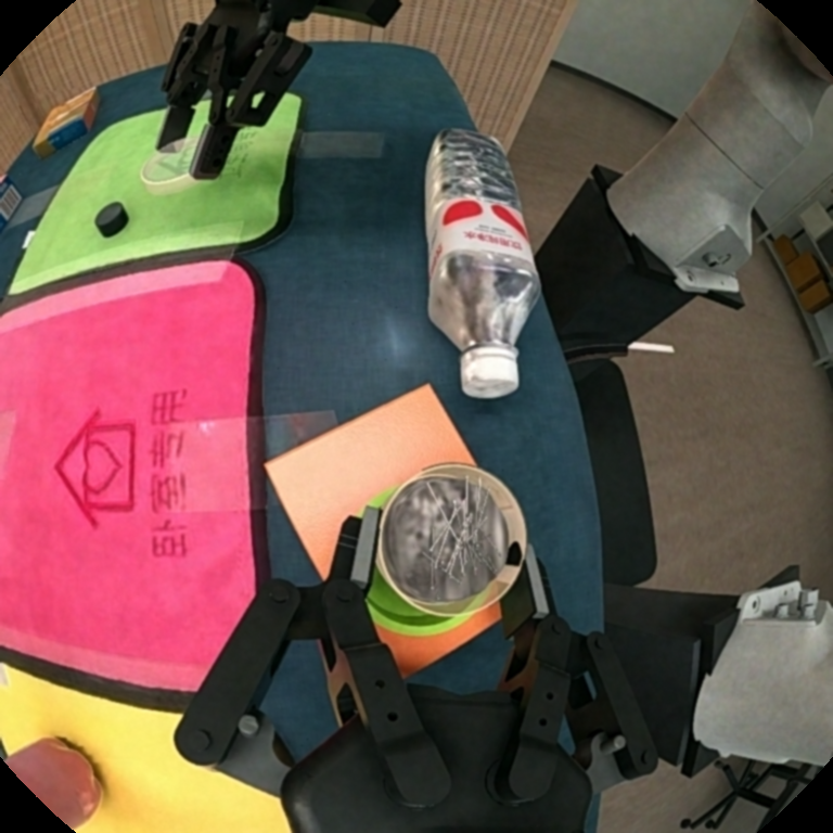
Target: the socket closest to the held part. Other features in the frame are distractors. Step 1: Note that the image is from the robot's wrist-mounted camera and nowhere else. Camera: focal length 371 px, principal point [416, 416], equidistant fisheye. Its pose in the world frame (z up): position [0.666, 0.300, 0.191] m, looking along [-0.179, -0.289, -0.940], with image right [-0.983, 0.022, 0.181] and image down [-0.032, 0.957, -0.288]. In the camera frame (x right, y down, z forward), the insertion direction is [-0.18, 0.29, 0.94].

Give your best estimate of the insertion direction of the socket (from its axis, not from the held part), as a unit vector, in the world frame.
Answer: [0.00, 0.00, -1.00]
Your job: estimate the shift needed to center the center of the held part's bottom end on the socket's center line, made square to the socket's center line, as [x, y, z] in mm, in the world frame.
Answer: [6.2, 9.2, 0.0]
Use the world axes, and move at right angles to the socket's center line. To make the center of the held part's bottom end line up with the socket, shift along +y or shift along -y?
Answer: +y
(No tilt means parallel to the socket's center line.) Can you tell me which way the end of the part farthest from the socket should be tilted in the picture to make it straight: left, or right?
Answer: Left
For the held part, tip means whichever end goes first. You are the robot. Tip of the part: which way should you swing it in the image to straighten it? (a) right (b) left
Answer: a
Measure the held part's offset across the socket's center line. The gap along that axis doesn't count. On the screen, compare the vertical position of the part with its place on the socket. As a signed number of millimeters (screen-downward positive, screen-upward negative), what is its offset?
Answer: -9.3 mm
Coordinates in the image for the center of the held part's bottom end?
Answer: [439, 539]
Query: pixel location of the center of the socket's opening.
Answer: [423, 560]
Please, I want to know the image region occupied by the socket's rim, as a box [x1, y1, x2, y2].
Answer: [353, 492, 488, 626]
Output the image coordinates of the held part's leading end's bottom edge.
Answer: [439, 604]
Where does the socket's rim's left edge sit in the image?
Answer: [353, 560]
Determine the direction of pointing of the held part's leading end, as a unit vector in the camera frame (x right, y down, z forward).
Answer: [-0.21, 0.30, 0.93]
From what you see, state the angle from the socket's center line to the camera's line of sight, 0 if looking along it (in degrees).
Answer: 13
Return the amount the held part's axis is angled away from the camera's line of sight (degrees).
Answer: 16
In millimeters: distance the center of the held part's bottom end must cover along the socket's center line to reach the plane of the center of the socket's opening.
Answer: Hard to tell when looking along the axis: probably 0 to 17 mm. A side view would settle it.
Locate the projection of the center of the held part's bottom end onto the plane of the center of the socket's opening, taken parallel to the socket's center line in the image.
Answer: [436, 539]
